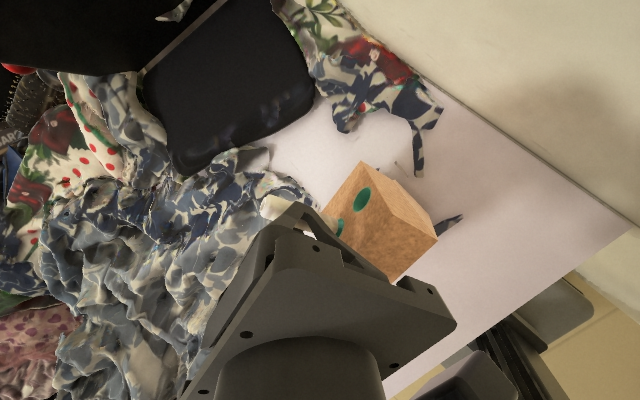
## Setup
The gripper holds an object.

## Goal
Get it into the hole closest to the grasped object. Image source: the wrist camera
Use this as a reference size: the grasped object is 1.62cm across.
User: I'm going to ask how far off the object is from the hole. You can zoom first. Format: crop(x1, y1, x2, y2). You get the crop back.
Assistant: crop(260, 160, 380, 280)
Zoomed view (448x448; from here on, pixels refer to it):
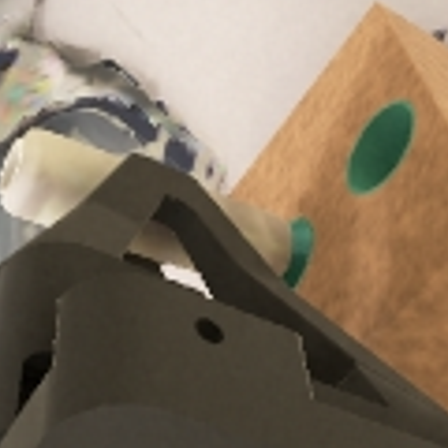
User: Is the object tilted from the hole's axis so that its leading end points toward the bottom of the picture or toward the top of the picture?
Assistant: Up
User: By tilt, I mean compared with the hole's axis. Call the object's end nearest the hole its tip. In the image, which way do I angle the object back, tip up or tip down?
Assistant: Tip down
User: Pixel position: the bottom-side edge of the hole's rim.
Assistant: [264, 304]
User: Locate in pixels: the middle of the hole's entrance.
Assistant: [284, 262]
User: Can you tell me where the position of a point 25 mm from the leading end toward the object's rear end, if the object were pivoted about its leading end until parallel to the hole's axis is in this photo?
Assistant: [173, 205]
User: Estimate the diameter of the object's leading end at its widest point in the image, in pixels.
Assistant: 71
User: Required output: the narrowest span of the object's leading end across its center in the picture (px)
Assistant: 37
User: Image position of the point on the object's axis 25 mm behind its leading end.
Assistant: [171, 220]
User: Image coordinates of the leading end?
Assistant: [276, 256]
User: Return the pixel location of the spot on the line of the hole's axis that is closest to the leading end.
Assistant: [271, 256]
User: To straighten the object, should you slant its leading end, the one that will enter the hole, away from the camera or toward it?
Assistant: toward
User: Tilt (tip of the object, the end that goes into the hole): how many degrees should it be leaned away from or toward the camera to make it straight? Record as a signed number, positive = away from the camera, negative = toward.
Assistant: -6°
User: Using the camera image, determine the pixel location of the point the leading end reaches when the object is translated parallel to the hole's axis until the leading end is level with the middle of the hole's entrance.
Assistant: [289, 262]
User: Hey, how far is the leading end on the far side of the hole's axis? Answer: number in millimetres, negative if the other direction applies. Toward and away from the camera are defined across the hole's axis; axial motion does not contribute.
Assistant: -2
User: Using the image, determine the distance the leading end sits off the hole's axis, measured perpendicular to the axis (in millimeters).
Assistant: 2
